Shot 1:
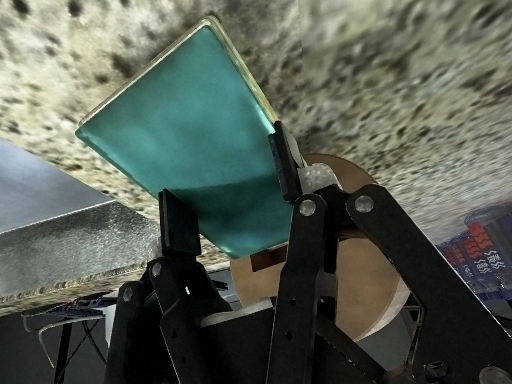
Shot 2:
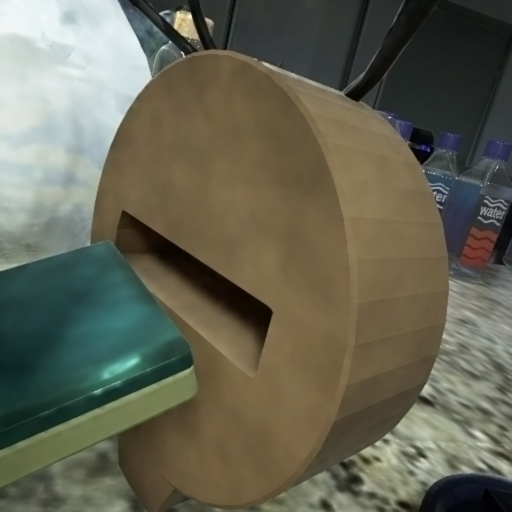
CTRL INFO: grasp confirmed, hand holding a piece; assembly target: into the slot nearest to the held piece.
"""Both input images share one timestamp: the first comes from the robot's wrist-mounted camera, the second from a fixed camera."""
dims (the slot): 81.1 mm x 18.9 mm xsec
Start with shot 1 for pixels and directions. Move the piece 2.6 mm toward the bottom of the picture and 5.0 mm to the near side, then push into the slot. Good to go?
Not yet. Tilt the piece's tail end 23.5° toward the bottom of the picture and 2.5° to the near side, pivoting on its leading end. Roll it 3.3° clockwise, as seen from its tail end. Then make that move, and slide it straight in.
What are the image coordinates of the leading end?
x=281, y=235
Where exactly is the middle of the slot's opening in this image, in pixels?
x=295, y=242
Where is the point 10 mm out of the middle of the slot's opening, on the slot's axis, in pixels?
x=286, y=241
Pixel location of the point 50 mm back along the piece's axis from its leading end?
x=236, y=188
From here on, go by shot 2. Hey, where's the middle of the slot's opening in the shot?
x=174, y=277
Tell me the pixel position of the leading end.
x=146, y=299
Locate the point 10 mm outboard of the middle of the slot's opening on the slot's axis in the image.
x=143, y=279
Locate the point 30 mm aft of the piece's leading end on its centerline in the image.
x=31, y=340
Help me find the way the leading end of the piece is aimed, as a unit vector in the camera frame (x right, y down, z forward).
[0.86, -0.30, 0.41]
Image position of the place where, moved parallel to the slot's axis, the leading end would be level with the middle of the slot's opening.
x=177, y=296
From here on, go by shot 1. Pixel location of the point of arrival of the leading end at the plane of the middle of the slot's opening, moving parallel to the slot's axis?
x=289, y=237
